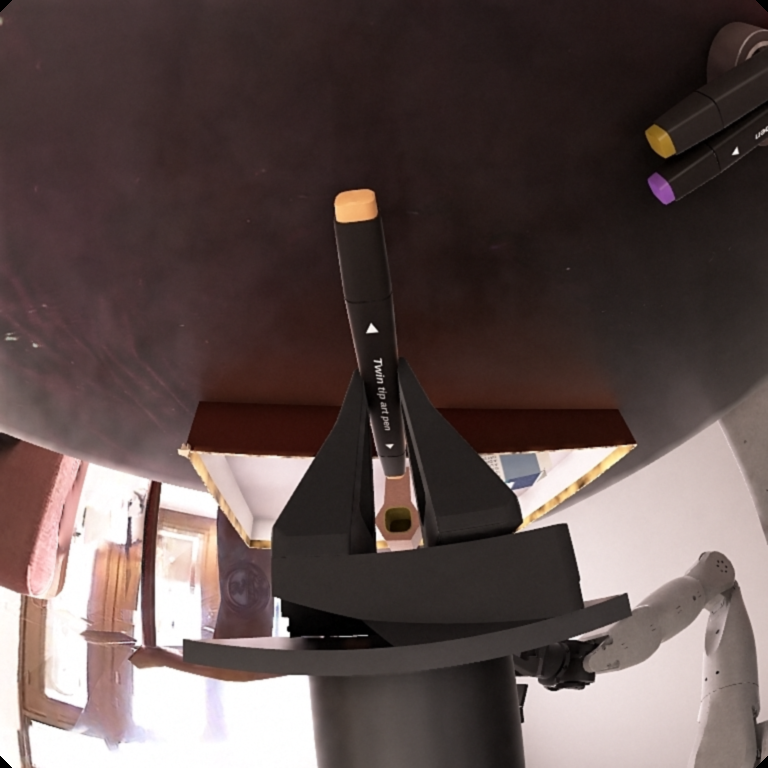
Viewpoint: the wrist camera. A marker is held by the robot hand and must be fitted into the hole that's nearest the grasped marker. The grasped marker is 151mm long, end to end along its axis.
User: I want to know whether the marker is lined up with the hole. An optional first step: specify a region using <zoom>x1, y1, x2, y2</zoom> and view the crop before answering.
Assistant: <zoom>330, 400, 470, 540</zoom>
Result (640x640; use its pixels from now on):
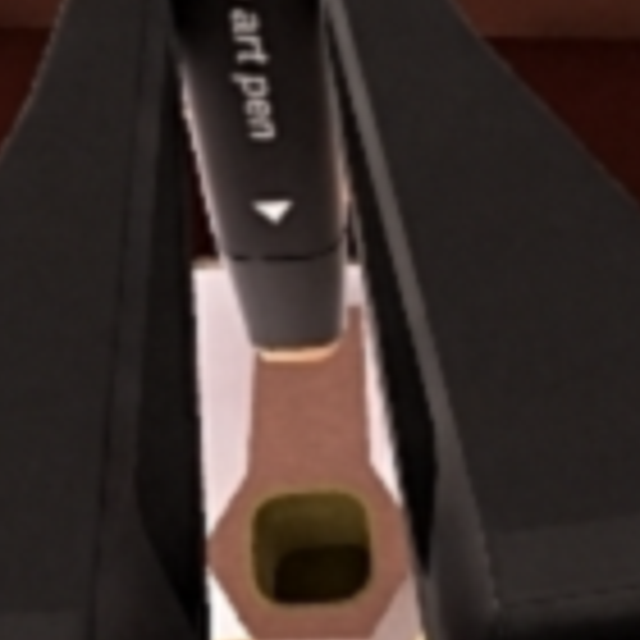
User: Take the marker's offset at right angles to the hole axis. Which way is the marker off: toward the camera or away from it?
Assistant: Away from the camera, 1 mm.
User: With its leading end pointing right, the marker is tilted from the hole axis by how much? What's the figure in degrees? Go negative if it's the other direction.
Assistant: -3
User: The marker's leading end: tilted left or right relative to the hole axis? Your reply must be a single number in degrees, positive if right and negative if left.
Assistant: -3
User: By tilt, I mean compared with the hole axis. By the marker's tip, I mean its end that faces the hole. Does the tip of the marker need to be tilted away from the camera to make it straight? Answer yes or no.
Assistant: yes
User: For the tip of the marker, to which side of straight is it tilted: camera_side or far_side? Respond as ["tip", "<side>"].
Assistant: ["tip", "camera_side"]
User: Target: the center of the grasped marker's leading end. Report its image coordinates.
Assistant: [297, 325]
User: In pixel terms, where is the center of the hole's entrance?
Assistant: [310, 547]
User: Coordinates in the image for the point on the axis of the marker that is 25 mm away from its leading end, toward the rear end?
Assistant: [282, 223]
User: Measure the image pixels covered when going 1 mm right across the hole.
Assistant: 5.9
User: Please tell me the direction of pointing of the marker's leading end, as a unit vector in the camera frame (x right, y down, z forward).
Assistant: [0.09, 0.64, 0.76]
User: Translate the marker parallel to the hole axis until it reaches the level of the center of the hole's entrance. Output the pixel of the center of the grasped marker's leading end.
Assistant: [348, 529]
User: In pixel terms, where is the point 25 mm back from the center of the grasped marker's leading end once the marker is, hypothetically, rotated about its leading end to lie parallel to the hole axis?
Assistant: [274, 235]
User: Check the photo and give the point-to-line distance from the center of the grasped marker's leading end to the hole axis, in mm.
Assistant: 7
